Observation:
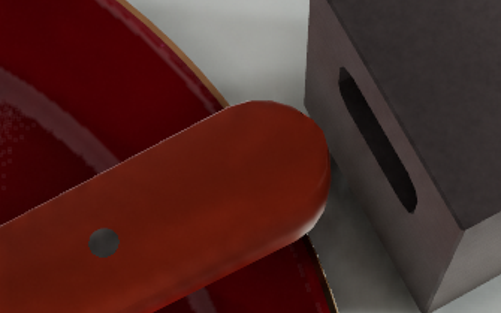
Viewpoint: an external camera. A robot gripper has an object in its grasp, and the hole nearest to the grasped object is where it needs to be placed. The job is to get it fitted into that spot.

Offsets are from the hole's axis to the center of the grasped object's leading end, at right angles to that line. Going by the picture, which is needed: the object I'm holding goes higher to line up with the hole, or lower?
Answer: lower

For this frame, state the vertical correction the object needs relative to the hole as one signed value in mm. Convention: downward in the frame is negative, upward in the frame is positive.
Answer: -4.1 mm

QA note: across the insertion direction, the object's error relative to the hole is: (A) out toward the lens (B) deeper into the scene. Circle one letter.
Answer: B

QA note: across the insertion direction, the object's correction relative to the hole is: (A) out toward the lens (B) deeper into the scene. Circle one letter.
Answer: A
